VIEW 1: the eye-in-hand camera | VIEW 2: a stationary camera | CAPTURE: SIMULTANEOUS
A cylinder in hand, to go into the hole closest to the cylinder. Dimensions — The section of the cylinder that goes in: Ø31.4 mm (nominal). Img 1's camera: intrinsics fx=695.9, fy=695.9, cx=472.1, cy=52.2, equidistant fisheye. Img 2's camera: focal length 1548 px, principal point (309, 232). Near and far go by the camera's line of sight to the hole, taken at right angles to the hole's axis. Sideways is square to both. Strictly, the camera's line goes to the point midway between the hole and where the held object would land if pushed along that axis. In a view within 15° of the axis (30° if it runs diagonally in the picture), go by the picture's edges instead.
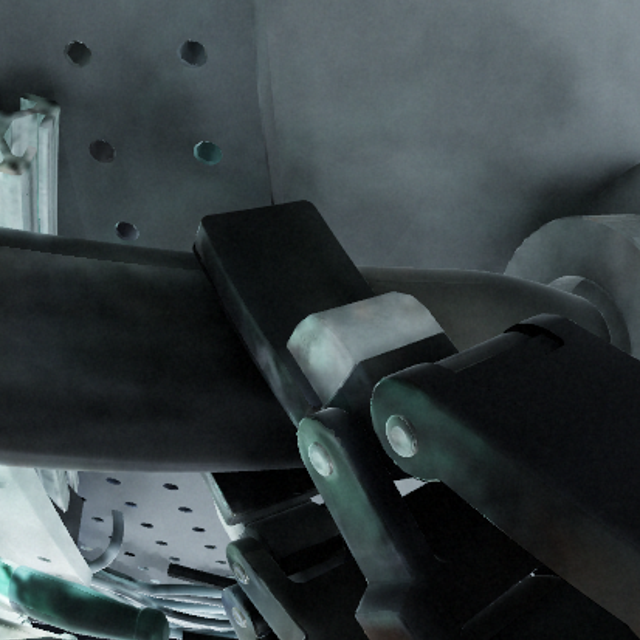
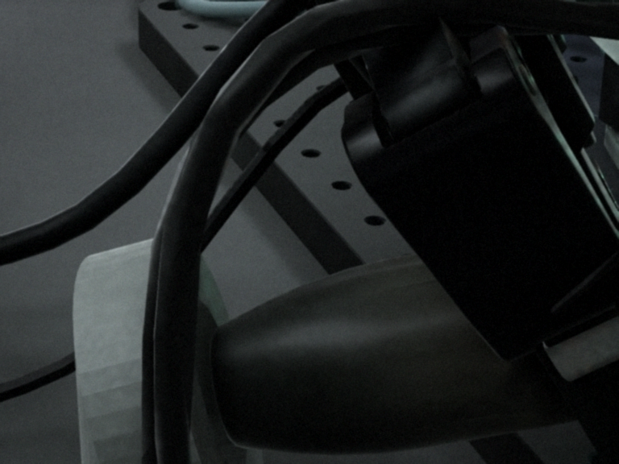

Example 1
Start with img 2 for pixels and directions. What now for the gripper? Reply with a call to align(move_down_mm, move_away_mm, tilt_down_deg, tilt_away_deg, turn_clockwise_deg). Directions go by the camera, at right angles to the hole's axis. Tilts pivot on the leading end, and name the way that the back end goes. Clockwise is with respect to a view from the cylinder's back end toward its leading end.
align(-0.5, 2.6, -3, 0, 0)
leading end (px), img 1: (578, 347)
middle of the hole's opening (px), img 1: (574, 349)
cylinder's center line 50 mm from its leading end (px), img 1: (395, 361)
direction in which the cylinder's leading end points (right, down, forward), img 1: [0.81, 0.19, 0.55]
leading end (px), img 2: (223, 387)
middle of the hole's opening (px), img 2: (219, 386)
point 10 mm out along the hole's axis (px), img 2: (265, 374)
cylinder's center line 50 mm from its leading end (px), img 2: (462, 342)
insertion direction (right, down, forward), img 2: [-0.96, 0.25, 0.12]
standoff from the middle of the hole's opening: 1.2 mm
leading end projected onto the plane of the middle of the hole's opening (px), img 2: (217, 389)
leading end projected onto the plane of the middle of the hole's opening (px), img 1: (581, 346)
